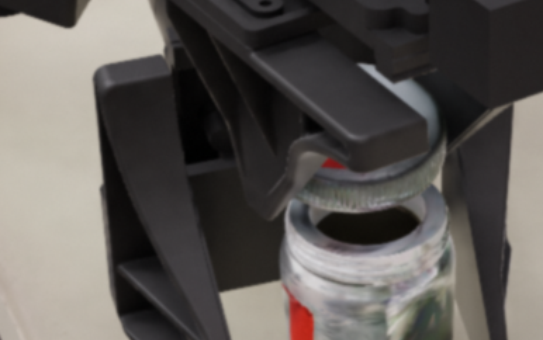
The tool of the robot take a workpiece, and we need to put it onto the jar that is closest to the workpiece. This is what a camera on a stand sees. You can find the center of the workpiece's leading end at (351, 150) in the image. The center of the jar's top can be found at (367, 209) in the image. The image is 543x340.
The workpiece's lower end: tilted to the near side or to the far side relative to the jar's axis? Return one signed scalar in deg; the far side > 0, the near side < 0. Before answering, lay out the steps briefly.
If it were straight, the workpiece would be seen about 54° from end-on
It's seen about 48° from end-on
Its back end leans 54 - 48 = 6° to the near side, so its lower end points to the far side
Answer: 6

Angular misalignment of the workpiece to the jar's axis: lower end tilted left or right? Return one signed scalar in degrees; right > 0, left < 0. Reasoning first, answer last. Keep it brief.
Lower end at (351, 150)
10 mm back along its center line: (352, 123)
If it were straight, that would be at (350, 121)
The difference has a component of 1.8 px right
At about 3.6 px/mm, that's 1.8 / 3.6 = 0.5 mm
Its back end leans asin(0.5 / 10) = 3° that way, so its lower end points left
Answer: -3

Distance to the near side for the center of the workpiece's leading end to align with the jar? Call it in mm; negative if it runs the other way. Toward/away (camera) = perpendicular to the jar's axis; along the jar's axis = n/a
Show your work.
Lower end at (351, 150), jar at (367, 209)
Gap along the axis ≈ 15.0 mm
Pushed straight on, it lands at (352, 192)
Its miss has a component of 16.7 px to the far side
Scale that way ≈ 2.13 px/mm
Offset = 16.7 / 2.13 = 7.8 mm
Answer: 7.8

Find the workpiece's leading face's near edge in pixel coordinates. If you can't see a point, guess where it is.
(352, 214)

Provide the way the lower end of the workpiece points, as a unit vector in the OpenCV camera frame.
[-0.02, 0.71, 0.70]
